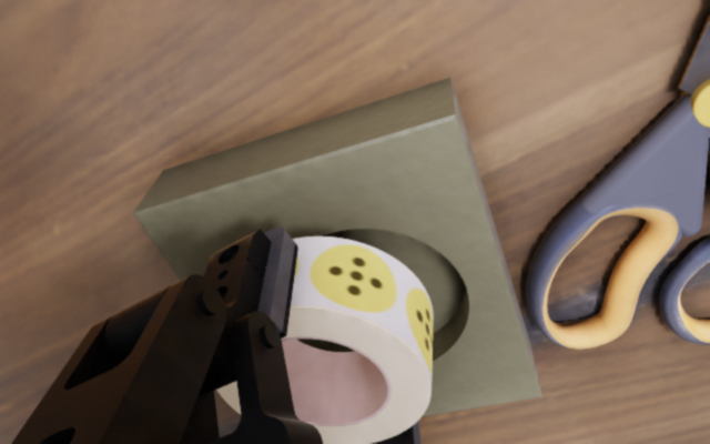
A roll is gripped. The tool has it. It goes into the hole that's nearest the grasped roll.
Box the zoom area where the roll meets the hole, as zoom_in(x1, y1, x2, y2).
zoom_in(120, 34, 530, 444)
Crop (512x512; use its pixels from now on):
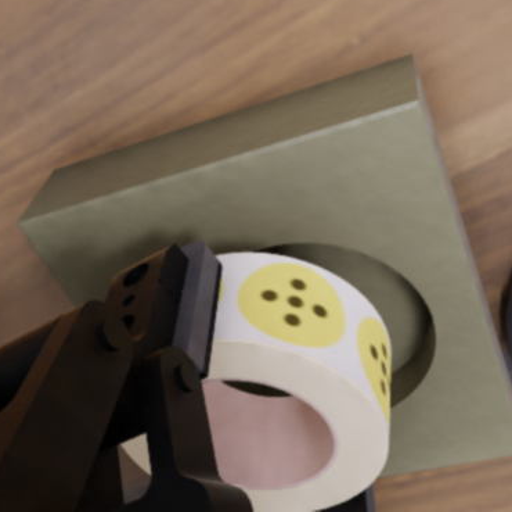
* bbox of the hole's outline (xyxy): [191, 243, 435, 424]
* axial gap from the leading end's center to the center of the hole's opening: 13.0 mm
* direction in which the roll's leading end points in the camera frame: [0.12, -0.62, 0.77]
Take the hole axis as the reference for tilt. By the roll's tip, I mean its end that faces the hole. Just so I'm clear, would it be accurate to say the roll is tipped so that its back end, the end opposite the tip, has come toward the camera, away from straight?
No
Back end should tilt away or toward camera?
toward
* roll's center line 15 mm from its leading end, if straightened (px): x=257, y=391
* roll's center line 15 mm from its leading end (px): x=256, y=393
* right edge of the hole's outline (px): x=433, y=358
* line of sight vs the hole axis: 43°
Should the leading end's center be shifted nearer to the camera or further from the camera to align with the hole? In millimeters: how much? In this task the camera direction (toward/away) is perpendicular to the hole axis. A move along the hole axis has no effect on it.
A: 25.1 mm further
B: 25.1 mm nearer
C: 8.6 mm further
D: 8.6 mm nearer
C
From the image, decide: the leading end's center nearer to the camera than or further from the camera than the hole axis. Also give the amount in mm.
8.6 mm nearer
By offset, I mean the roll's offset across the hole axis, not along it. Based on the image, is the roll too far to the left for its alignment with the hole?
Yes
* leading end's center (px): x=265, y=347
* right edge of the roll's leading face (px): x=389, y=366
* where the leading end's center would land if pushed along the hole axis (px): x=271, y=313
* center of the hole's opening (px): x=312, y=342
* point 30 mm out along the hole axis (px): x=303, y=428
